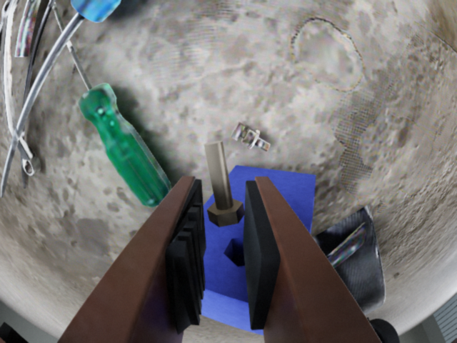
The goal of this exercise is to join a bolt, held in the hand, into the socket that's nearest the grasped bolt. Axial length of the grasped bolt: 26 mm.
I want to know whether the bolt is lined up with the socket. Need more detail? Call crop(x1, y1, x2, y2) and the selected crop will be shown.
crop(80, 93, 330, 343)
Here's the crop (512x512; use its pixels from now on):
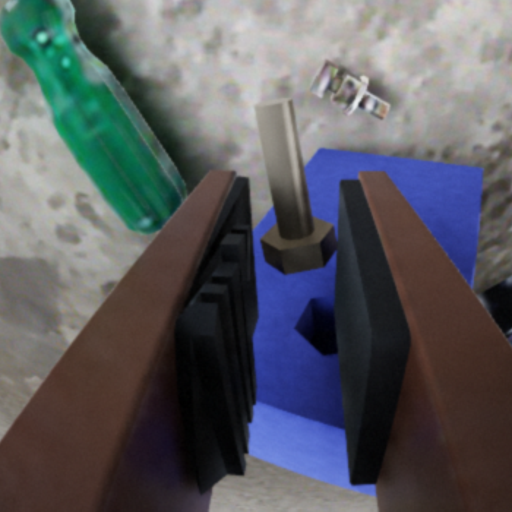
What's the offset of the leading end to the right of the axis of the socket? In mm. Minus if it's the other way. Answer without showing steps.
-6.0
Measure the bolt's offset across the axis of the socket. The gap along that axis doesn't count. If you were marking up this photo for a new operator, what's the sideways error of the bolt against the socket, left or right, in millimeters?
Left, 6.0 mm
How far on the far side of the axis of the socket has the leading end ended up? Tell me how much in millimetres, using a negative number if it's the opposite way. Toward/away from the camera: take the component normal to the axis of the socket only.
-3.1
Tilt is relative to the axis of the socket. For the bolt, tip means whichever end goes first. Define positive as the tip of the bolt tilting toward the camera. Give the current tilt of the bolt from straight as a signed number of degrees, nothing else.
13
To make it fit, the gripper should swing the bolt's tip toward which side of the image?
Left
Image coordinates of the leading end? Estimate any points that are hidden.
[301, 255]
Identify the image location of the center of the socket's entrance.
[338, 322]
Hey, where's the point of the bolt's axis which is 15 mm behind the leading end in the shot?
[285, 171]
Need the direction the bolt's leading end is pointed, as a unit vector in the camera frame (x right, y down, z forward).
[0.16, 0.95, 0.27]
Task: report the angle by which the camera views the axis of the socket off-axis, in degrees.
39°
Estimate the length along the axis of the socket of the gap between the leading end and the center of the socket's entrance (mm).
22.4 mm
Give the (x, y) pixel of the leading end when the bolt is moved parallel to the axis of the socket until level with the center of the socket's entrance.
[310, 336]
